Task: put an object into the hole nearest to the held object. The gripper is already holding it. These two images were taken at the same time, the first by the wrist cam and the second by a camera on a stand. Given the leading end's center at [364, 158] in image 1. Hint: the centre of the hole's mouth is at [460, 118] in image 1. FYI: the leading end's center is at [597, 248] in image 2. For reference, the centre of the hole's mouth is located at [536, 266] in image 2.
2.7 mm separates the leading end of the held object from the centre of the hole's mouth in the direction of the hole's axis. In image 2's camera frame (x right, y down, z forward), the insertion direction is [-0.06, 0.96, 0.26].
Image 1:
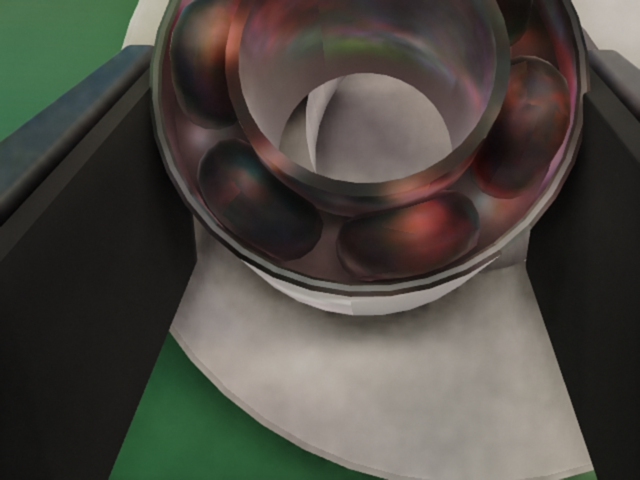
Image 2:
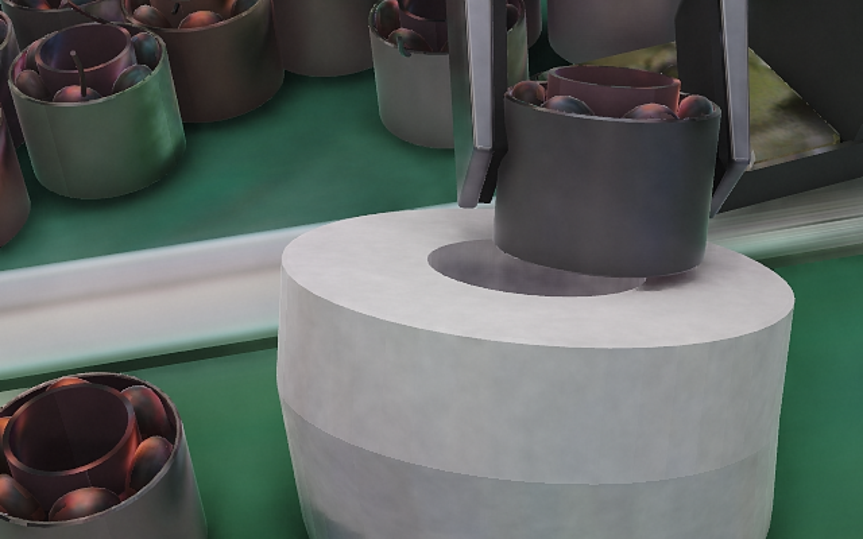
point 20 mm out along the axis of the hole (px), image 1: [481, 69]
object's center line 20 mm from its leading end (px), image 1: [365, 114]
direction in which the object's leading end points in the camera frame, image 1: [0.05, 0.16, 0.99]
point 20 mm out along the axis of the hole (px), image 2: [544, 172]
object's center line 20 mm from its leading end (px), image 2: [606, 156]
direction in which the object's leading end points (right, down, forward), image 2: [-0.06, 0.96, 0.28]
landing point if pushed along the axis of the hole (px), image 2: [596, 260]
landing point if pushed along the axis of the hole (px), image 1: [364, 163]
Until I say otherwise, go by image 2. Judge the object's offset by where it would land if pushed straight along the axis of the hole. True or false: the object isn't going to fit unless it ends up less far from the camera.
True
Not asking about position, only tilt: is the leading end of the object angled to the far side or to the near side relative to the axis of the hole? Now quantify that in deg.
far side, 1°
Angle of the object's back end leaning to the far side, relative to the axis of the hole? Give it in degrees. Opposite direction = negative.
-1
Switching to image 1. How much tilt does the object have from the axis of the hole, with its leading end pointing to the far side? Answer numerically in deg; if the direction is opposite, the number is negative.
-1
